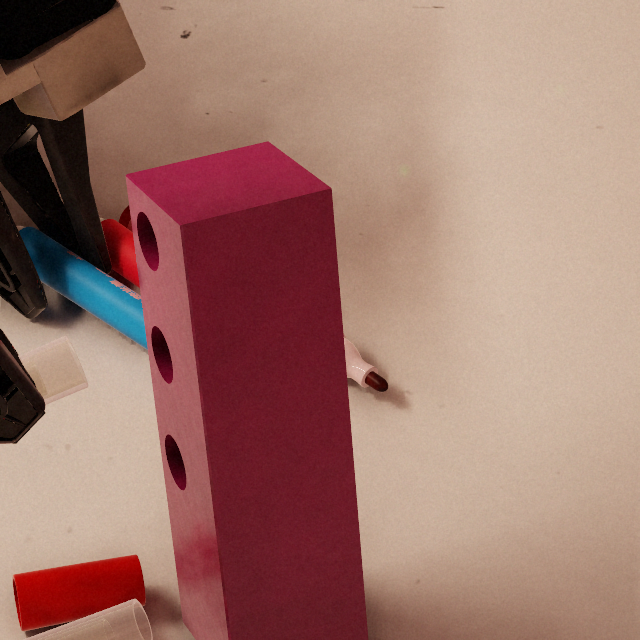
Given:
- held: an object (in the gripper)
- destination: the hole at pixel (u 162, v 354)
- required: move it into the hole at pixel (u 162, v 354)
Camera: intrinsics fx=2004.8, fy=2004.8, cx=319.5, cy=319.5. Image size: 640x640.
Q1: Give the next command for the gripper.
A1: Tilt the object's rear end 9° toward the top of the picture and 8° to the near side, pivoting on its leading end. Shift the object 4.3 mm toward the bottom of the picture and 11.4 mm to the far side. Then slide it straight in.
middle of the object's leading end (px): (77, 361)
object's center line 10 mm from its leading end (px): (42, 376)
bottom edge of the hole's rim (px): (169, 383)
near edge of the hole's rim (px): (169, 352)
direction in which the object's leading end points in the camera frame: [0.90, -0.39, 0.20]
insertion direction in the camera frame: [0.91, -0.24, 0.34]
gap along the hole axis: 26.3 mm
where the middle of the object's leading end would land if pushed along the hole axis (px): (168, 336)
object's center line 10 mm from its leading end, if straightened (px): (41, 370)
